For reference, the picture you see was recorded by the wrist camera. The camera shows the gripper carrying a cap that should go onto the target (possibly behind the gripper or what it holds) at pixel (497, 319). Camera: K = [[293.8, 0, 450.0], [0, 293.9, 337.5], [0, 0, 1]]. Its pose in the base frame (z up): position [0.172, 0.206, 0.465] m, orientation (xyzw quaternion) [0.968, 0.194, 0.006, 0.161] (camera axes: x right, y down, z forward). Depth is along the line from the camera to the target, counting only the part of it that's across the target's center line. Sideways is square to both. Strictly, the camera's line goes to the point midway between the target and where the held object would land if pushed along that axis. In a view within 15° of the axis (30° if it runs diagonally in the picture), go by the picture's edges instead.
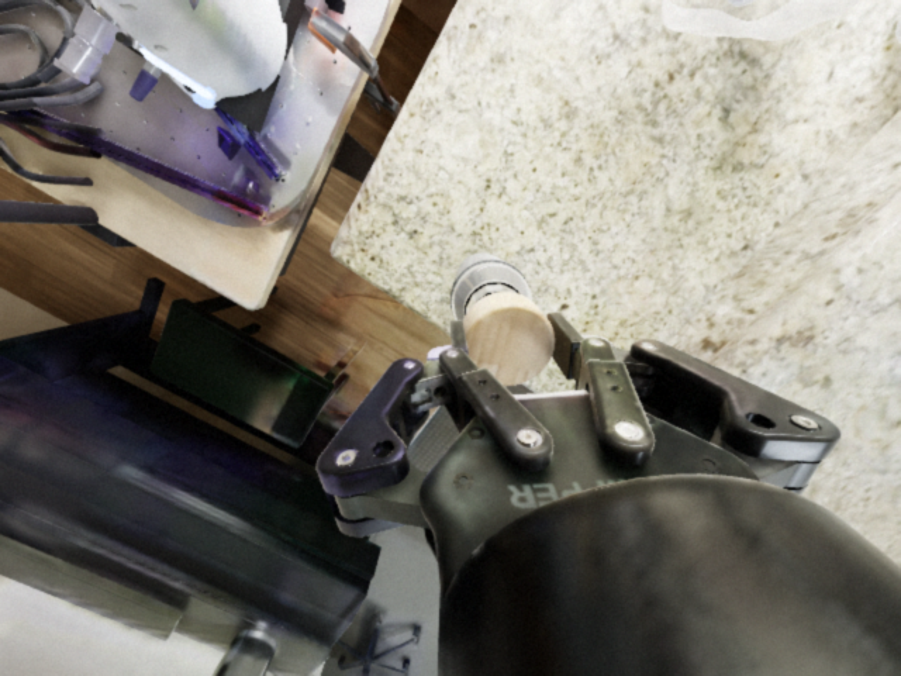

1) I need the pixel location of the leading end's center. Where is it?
(501, 331)
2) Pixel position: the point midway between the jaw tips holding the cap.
(502, 330)
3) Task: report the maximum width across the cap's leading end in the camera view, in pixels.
83 px
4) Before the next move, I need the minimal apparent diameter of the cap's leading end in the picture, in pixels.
73 px
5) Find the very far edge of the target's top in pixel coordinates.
(508, 346)
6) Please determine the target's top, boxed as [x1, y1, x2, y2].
[466, 288, 529, 348]
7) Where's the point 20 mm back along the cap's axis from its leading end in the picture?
(508, 346)
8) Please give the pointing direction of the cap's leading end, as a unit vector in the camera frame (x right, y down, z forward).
[-0.03, -0.43, 0.90]
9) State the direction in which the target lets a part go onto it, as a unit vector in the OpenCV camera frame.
[0.05, -0.31, 0.95]
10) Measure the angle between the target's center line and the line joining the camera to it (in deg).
16°
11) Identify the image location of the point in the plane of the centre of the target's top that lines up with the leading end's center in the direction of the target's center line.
(497, 320)
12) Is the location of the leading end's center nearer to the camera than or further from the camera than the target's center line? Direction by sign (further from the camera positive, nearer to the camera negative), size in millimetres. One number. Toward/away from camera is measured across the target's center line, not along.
+0.5
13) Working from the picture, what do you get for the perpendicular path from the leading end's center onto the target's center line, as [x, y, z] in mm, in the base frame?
[-0.2, 0.6, 0.0]
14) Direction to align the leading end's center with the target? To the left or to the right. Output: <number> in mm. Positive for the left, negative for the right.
-0.3
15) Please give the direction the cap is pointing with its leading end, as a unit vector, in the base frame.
[-0.12, 0.09, -0.99]
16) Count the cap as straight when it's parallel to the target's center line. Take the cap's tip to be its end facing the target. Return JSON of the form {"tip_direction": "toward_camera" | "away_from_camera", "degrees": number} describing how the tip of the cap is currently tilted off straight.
{"tip_direction": "toward_camera", "degrees": 8}
